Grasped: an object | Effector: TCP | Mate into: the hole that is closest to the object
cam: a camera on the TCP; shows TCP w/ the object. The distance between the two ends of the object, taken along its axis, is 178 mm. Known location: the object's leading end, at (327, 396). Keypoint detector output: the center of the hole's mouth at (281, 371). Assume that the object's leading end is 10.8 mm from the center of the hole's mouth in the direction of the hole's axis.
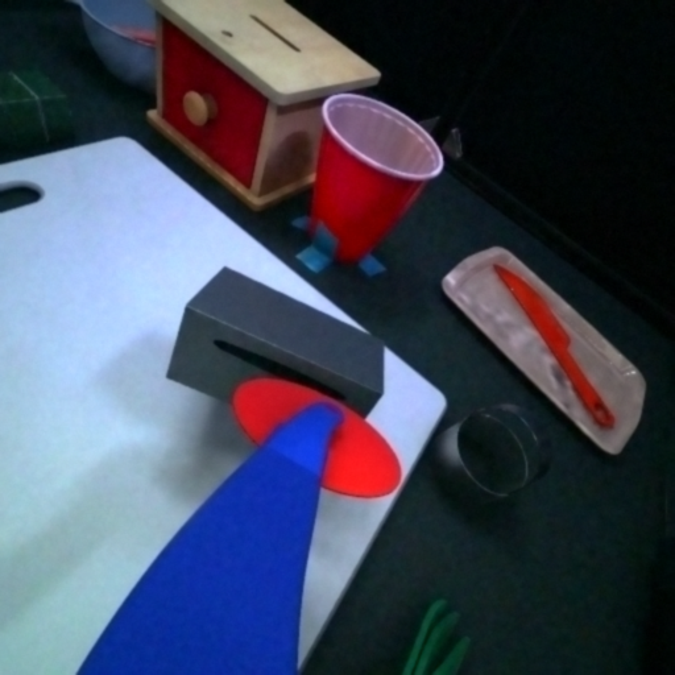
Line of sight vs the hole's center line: 39.3 degrees
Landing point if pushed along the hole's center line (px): (330, 380)
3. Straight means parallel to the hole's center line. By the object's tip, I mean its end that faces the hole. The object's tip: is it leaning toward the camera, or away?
away
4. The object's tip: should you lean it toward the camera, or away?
toward
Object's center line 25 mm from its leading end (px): (321, 422)
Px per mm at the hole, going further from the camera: 1.8
